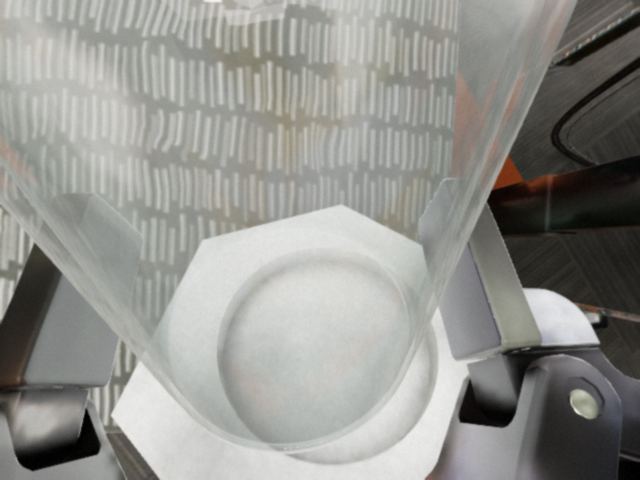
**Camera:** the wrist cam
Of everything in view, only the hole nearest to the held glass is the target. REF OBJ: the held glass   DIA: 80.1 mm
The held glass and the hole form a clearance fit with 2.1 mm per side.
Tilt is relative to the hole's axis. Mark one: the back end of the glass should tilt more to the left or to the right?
right
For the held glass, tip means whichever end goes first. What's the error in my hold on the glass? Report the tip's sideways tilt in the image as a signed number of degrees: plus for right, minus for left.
2°
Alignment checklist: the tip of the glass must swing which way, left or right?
left
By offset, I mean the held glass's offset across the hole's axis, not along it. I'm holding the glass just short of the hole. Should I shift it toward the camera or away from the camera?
I should shift it away from the camera.
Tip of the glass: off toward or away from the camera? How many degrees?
Toward, 3°
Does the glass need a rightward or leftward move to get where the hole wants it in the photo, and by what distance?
Rightward, 13.7 mm
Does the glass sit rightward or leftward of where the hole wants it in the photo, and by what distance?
Leftward, 13.7 mm
